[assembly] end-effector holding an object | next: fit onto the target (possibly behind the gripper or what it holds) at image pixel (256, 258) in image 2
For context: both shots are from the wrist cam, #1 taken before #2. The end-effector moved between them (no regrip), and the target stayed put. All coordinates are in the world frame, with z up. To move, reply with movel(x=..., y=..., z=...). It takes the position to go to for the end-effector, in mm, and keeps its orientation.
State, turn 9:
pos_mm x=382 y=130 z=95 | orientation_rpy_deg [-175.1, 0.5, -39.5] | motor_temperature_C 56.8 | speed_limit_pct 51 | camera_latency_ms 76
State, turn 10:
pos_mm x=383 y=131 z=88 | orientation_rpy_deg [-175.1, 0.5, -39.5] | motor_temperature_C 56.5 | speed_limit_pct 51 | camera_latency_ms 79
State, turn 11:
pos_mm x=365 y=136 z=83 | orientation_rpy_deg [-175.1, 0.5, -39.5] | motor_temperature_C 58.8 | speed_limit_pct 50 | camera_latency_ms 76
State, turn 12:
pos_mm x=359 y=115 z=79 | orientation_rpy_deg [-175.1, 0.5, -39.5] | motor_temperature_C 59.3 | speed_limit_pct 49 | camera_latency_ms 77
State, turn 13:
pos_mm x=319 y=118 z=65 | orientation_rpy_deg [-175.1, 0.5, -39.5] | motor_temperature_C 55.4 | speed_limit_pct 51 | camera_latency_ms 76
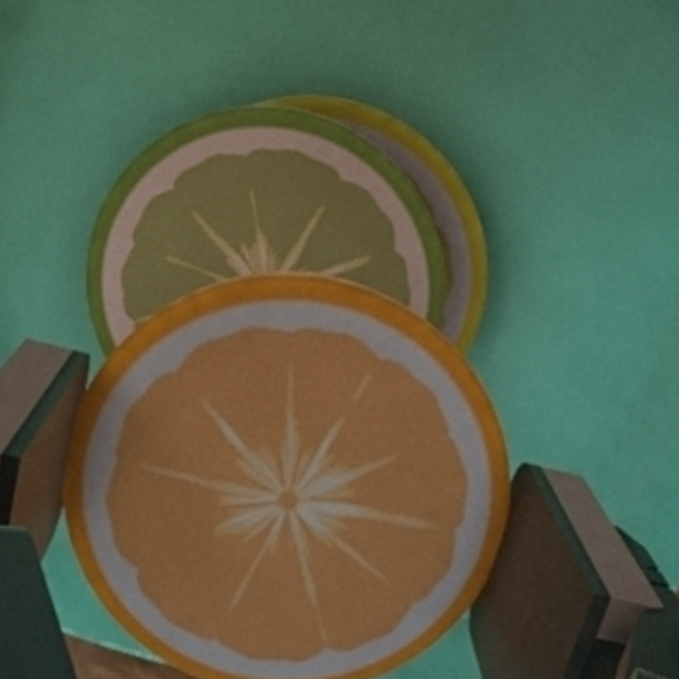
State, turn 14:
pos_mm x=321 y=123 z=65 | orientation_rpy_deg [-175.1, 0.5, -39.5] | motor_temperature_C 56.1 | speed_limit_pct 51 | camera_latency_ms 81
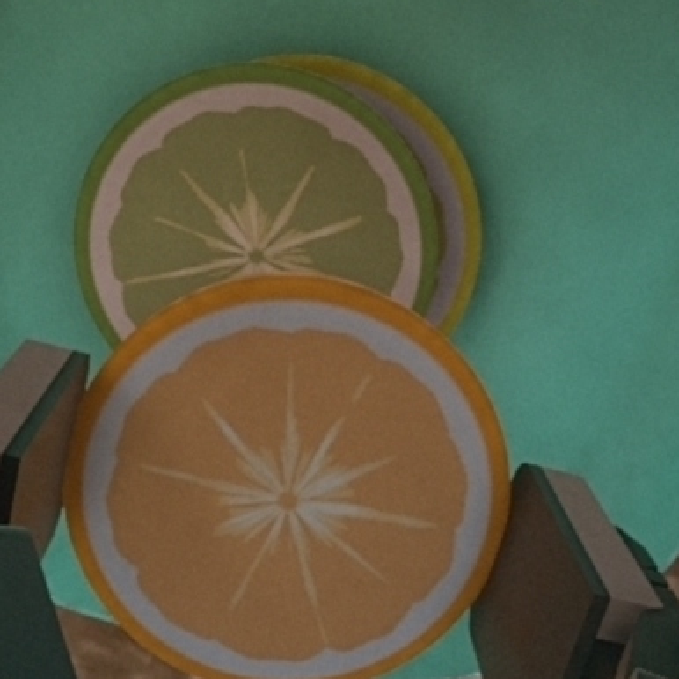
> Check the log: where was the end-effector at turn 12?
x=359 y=115 z=79

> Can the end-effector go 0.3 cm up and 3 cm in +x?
movel(x=351, y=123, z=68)

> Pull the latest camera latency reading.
81 ms
